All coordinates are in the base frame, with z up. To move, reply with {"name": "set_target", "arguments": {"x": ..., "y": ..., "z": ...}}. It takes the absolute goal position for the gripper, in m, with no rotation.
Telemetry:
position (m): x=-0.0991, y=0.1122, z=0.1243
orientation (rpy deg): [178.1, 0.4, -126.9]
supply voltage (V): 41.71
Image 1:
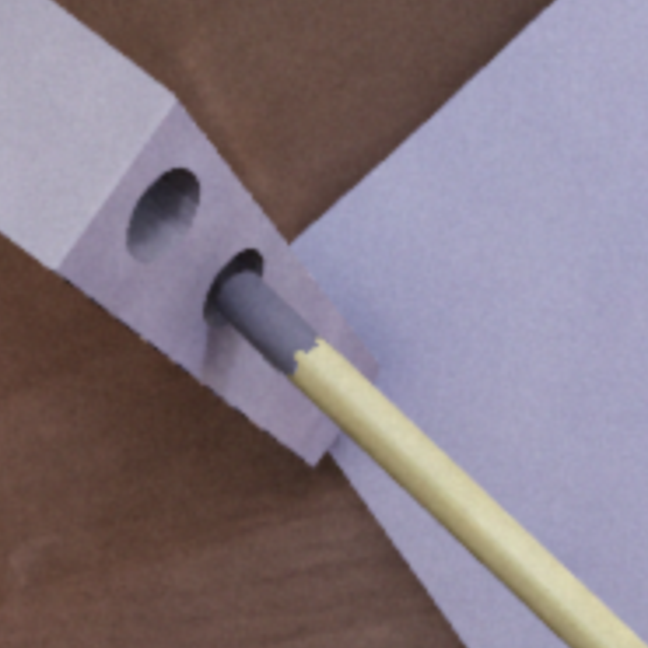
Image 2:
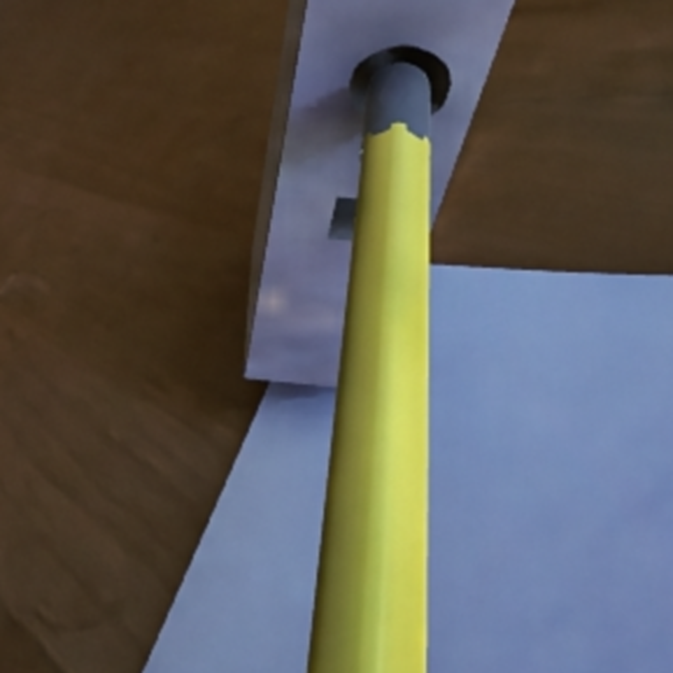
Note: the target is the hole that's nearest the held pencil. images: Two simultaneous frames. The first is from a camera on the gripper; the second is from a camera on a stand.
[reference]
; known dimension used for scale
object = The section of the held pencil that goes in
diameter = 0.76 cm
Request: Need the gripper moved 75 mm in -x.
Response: {"name": "set_target", "arguments": {"x": -0.1741, "y": 0.1122, "z": 0.1243}}
